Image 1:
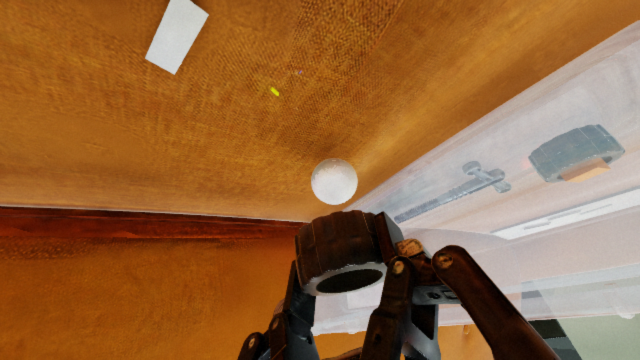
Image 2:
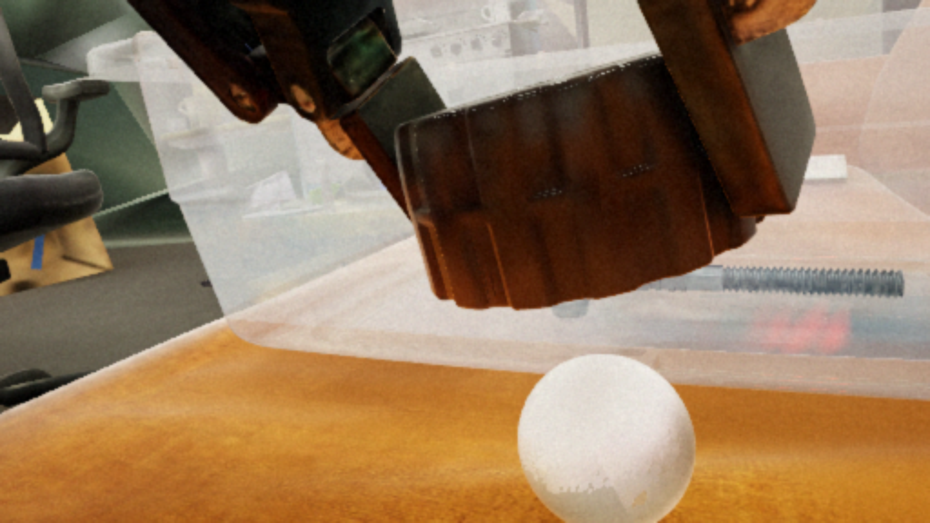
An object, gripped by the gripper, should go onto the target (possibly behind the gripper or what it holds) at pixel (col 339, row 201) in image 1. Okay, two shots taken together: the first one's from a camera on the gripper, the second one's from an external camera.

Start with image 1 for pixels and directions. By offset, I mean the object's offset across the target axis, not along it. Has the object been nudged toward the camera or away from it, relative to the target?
Toward it

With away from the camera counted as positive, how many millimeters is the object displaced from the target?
-3 mm

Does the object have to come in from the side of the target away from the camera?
No

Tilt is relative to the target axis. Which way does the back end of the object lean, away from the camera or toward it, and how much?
Toward the camera, 8 degrees.

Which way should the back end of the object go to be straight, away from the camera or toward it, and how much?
Away from the camera, 8 degrees.

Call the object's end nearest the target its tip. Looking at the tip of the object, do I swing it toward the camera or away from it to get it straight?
Toward

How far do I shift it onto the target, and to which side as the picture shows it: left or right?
7 mm to the right

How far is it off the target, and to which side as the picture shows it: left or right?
7 mm to the left
